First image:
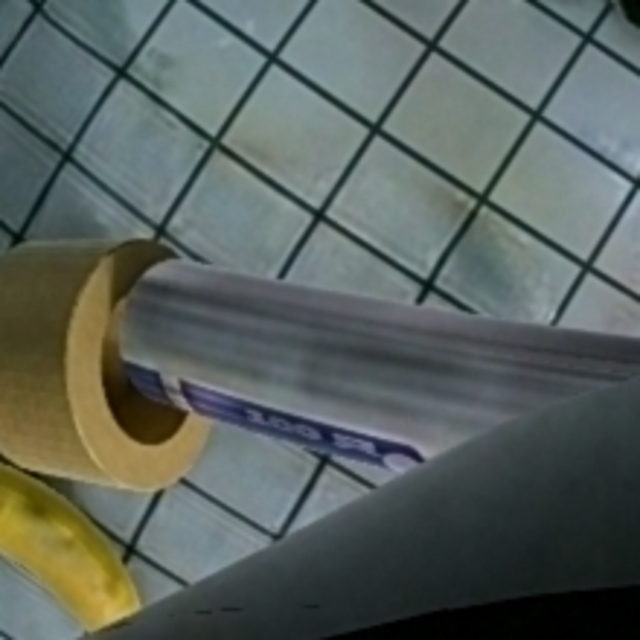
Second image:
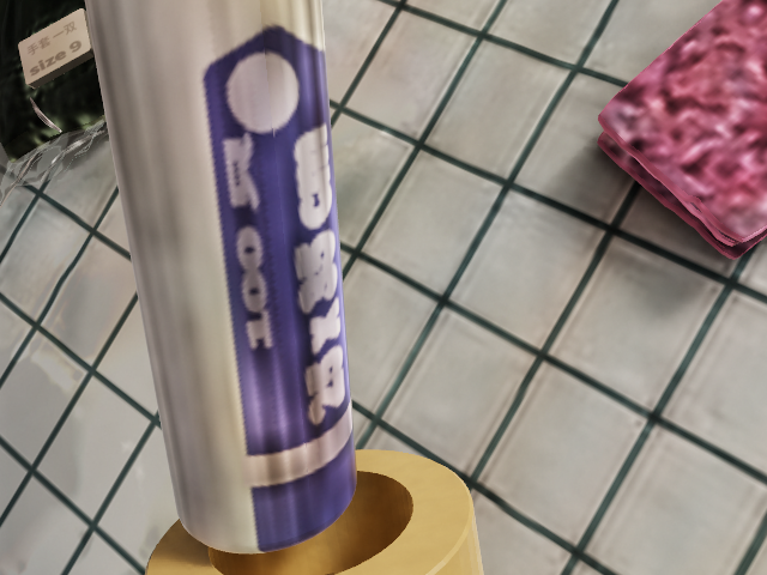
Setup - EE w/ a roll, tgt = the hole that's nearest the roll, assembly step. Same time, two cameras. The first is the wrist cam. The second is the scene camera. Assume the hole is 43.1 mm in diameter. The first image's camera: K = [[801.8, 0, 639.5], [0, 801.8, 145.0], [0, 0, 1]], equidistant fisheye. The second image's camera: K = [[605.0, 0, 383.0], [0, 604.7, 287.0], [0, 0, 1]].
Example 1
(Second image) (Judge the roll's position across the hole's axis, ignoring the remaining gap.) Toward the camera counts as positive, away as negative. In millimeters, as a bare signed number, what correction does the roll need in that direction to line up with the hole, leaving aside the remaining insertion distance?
6.5
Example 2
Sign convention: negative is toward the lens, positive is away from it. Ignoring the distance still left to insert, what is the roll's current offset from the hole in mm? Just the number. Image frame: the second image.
6.5
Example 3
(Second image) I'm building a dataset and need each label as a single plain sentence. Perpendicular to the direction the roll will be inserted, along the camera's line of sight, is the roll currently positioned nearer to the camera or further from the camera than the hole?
It is positioned further from the camera.
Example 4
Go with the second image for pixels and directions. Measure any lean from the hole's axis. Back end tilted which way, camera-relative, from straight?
Toward the camera.
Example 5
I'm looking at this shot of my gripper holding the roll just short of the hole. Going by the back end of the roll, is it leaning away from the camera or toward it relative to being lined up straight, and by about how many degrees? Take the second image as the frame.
Toward the camera, 11°
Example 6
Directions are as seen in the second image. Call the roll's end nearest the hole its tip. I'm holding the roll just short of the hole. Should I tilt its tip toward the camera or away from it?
Toward the camera.
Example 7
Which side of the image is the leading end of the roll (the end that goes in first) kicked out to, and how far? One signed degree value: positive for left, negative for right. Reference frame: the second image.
4°
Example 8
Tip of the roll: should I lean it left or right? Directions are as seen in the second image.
Right.
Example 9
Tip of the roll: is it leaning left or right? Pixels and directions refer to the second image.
Left.
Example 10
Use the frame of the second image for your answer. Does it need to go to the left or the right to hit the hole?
right
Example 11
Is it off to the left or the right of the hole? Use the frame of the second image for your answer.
left
